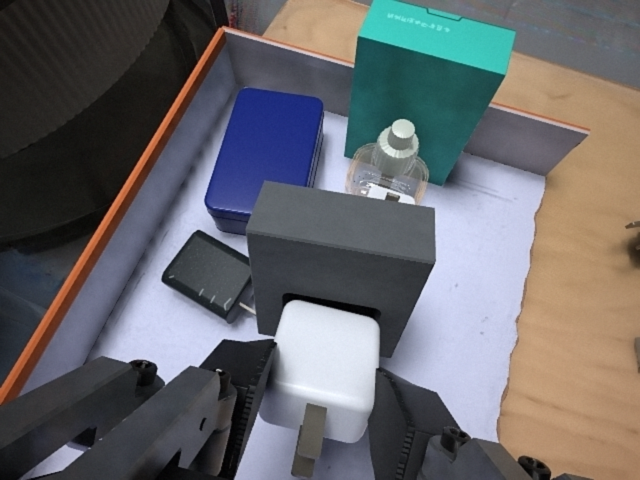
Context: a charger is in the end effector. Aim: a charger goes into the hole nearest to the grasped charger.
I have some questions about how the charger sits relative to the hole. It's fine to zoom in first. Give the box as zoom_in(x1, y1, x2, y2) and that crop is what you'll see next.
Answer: zoom_in(200, 200, 480, 480)
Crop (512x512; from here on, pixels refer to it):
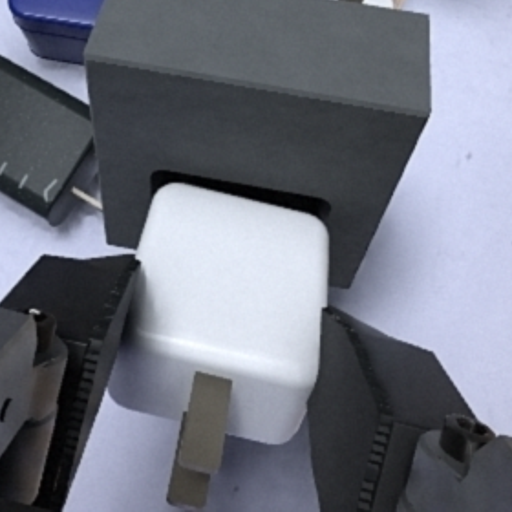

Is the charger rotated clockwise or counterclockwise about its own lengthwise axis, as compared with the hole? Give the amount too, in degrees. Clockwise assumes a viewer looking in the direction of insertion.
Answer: clockwise, 5.0 degrees

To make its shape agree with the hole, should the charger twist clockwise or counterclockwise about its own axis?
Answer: counterclockwise

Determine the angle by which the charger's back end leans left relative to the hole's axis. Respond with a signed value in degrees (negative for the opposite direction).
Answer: -0.2

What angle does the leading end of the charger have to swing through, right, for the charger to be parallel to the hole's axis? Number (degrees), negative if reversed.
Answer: +0.2

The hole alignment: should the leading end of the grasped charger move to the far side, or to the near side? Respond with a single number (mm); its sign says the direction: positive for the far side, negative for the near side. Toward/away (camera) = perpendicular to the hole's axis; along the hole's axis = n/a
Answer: -0.1

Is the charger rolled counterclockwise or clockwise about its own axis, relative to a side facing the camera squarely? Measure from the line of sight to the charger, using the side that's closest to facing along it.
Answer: clockwise

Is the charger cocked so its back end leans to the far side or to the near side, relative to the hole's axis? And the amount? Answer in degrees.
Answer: near side, 14.6 degrees
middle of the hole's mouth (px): (236, 214)
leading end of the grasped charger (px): (235, 229)
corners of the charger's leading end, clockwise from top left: (168, 174), (323, 212), (297, 280), (154, 245)
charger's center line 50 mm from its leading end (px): (194, 471)
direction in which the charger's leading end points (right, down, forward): [0.14, -0.56, 0.81]
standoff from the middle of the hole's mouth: 3.5 mm
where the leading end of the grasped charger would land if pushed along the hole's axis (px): (238, 215)
